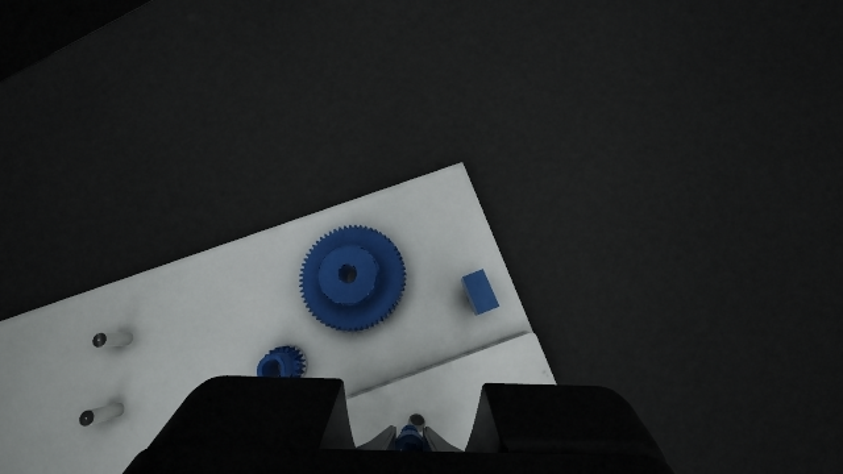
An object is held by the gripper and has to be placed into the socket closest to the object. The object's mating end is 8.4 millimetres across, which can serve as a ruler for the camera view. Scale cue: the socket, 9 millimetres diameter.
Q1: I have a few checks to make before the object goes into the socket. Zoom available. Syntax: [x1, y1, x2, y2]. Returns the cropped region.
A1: [330, 334, 470, 474]
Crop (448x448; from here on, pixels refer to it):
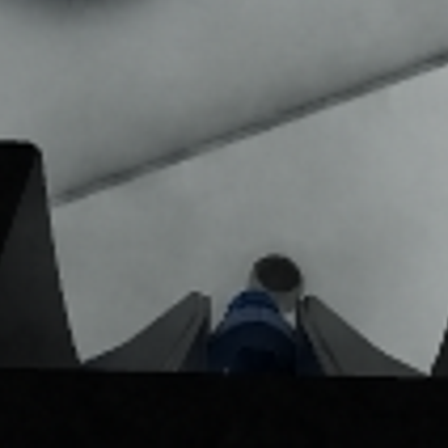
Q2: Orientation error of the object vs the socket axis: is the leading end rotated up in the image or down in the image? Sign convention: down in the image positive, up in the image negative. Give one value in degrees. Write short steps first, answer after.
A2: Leading end at (252, 319)
20 mm back along its center line: (250, 357)
If it were straight, that would be at (239, 365)
The difference has a component of 8.6 px up in the image
At about 8.63 px/mm, that's 8.6 / 8.63 = 1.0 mm
Its back end leans asin(1.0 / 20) = 3° that way, so its leading end points down in the image
Answer: +3
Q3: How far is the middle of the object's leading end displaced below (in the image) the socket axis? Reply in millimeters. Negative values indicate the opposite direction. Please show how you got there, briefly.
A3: Leading end at (252, 319), socket at (274, 286)
Gap along the axis ≈ 17.5 mm
Pushed straight in, it lands at (261, 287)
Its miss has a component of 1.4 px down in the image
Scale that way ≈ 6.83 px/mm
Offset = 1.4 / 6.83 = 0.2 mm
Answer: +0.2
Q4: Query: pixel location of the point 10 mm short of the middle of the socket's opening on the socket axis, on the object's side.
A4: (270, 303)
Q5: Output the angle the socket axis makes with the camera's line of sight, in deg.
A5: 14°
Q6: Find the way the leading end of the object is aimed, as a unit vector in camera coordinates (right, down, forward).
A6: [-0.02, 0.29, 0.96]
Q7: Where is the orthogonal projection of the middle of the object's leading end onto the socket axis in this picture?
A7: (267, 318)
